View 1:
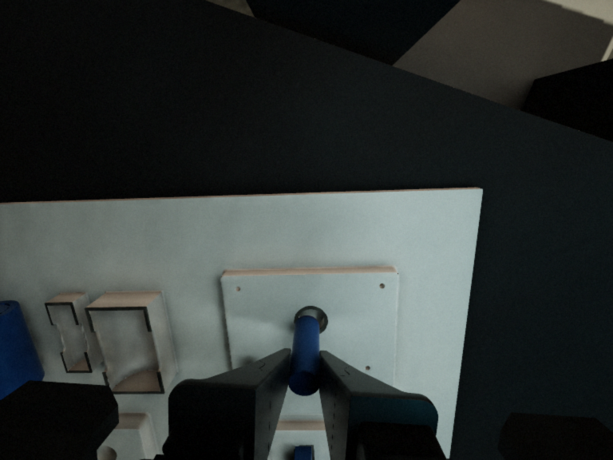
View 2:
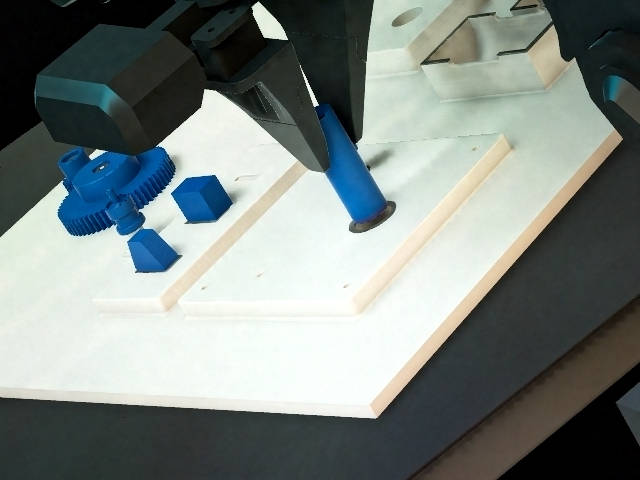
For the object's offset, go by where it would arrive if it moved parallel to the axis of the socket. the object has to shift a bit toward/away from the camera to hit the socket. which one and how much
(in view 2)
toward, 4 mm
